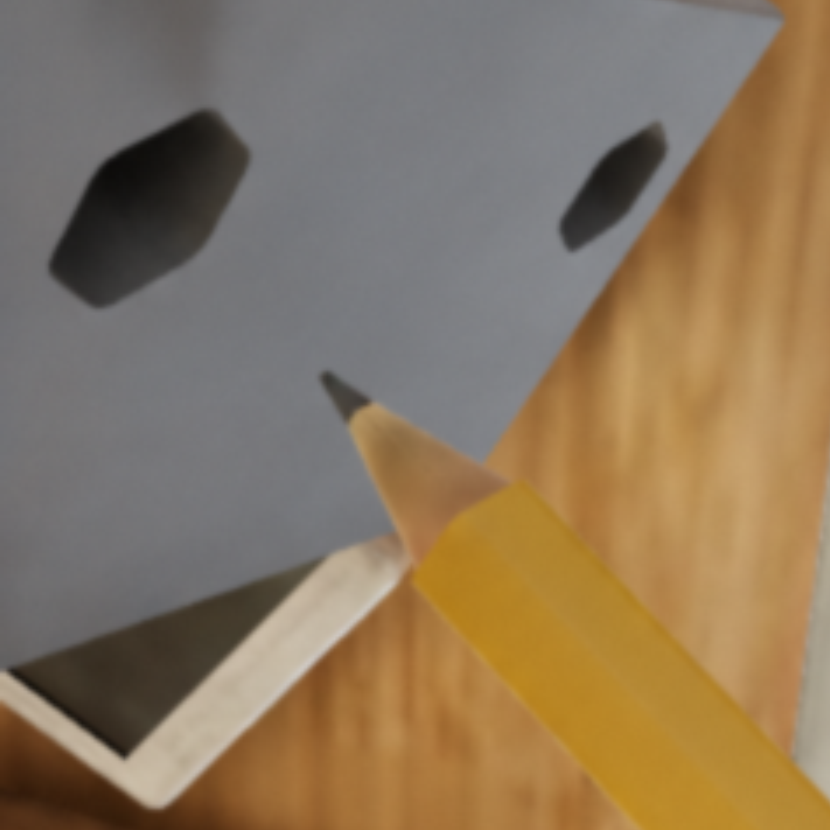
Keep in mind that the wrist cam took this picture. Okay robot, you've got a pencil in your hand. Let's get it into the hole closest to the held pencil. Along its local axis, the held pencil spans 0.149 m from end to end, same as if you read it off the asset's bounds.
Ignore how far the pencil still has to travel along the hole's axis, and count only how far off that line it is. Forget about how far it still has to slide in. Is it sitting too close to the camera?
No

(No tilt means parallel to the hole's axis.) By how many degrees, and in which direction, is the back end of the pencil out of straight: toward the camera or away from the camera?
7°, toward the camera

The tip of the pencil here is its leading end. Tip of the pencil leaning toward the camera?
No

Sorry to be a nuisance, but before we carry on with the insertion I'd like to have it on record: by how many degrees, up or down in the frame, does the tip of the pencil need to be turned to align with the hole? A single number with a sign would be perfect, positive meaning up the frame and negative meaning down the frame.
-5°
